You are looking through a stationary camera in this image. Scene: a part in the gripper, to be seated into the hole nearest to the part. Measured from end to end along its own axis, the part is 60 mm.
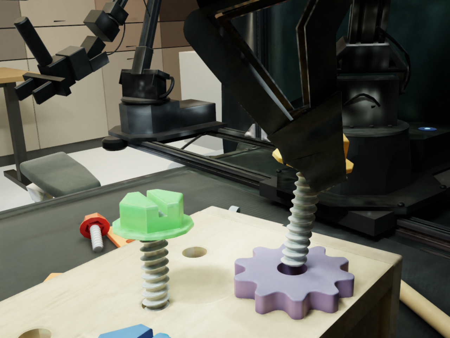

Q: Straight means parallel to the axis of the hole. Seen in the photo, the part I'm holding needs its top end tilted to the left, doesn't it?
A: Yes
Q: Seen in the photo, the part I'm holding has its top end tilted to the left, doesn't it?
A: No
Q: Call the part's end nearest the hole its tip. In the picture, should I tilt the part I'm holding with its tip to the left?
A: No
